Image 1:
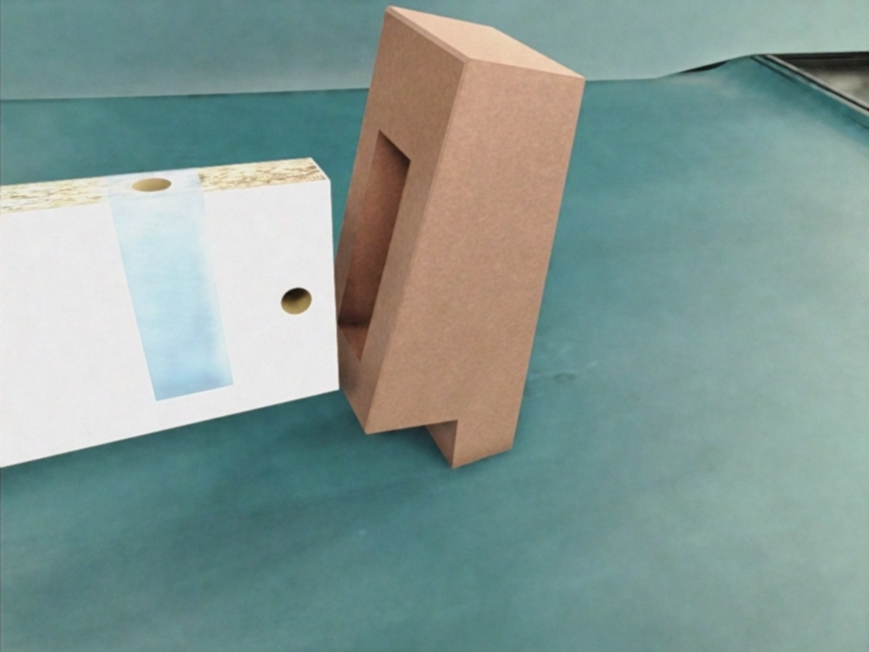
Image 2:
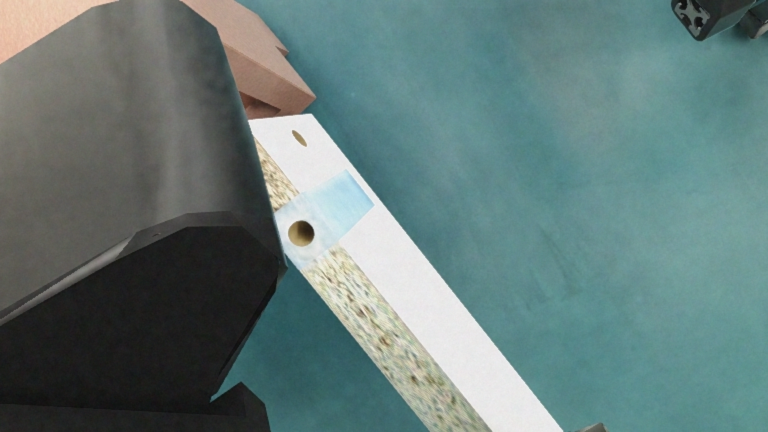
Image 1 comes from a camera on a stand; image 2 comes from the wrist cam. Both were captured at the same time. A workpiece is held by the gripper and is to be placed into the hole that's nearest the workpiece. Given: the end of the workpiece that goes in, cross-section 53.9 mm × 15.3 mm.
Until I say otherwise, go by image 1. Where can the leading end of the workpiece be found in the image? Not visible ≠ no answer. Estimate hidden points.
(325, 279)
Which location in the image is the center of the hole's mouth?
(369, 252)
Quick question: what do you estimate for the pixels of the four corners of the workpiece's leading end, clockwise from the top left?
(310, 157), (330, 180), (339, 388), (322, 356)
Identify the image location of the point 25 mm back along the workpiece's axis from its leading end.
(216, 297)
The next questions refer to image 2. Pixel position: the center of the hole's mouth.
(224, 111)
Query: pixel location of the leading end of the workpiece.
(265, 131)
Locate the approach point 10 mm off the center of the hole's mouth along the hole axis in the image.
(242, 134)
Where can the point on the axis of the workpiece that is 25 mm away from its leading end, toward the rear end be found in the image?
(313, 191)
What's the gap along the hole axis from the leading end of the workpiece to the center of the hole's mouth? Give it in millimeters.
12.8 mm
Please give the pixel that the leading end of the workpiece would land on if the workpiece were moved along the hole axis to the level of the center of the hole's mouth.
(243, 102)
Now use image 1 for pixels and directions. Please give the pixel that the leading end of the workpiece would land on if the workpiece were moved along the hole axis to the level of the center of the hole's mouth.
(374, 278)
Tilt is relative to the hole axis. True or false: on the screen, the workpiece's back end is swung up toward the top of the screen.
False
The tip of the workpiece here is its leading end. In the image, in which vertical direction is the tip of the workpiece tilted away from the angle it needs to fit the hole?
Up
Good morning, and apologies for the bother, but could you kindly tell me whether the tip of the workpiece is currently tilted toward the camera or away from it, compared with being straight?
Toward
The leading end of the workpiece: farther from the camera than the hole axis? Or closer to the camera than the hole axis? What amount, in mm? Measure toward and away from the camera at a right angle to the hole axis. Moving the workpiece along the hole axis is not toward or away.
2.9 mm closer
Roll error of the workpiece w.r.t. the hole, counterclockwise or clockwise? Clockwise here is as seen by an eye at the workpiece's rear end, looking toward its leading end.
Counterclockwise
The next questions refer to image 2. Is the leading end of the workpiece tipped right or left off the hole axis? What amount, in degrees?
1° left
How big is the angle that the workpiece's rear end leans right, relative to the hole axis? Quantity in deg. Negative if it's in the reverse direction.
1
